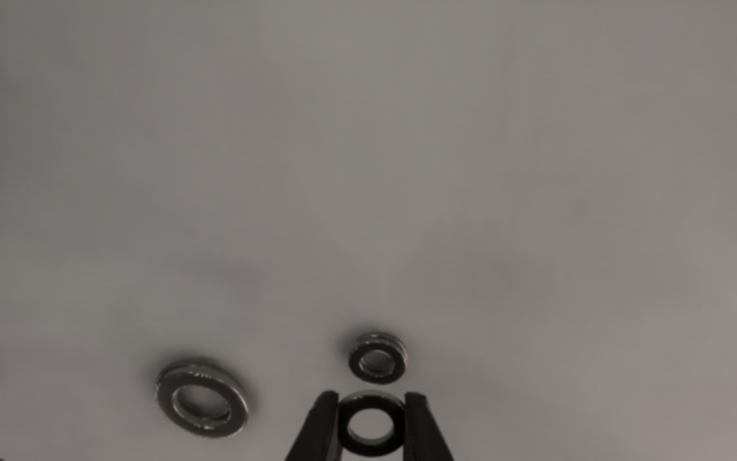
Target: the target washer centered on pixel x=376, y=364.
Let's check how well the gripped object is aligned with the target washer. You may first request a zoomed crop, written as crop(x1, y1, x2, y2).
crop(220, 181, 500, 461)
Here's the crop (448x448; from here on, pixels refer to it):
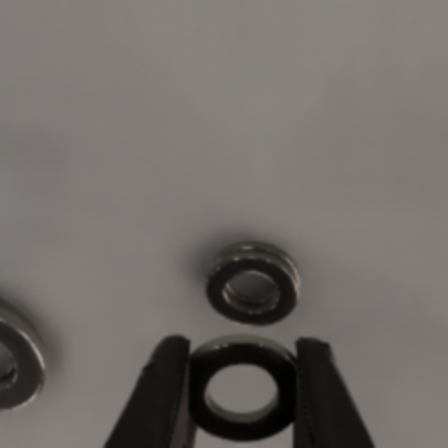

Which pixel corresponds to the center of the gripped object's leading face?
[242, 384]

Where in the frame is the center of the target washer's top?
[251, 294]

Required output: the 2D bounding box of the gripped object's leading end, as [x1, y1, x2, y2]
[179, 332, 305, 433]

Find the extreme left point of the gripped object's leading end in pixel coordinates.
[179, 380]

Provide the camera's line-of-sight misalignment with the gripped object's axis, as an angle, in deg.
45 degrees

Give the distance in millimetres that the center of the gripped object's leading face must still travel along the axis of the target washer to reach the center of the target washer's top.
29.6 mm

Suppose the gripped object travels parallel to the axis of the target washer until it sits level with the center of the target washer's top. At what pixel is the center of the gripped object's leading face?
[254, 253]

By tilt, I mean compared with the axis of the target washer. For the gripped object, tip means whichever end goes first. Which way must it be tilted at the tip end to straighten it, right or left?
right

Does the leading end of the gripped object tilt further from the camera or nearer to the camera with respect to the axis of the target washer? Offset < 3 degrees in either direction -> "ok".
Further

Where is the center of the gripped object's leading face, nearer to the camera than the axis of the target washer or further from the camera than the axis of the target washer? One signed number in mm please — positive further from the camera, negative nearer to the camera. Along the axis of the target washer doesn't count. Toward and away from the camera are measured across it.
-11.0

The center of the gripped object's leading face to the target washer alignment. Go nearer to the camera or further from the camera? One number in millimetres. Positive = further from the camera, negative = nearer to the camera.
+11.0
